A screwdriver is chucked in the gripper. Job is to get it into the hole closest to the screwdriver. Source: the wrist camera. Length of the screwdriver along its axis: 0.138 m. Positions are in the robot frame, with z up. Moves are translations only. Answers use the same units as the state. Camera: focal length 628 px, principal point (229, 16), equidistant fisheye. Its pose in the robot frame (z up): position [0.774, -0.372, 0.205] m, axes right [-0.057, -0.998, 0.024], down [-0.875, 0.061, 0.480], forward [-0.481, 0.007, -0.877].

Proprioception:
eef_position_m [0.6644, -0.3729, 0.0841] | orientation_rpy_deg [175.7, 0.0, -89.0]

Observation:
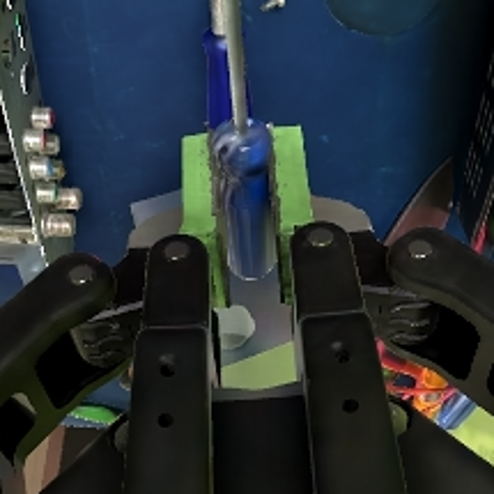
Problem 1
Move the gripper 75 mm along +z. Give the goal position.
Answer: [0.6644, -0.3729, 0.1591]

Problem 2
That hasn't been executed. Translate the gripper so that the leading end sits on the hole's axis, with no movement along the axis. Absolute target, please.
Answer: [0.6644, -0.3632, 0.0861]
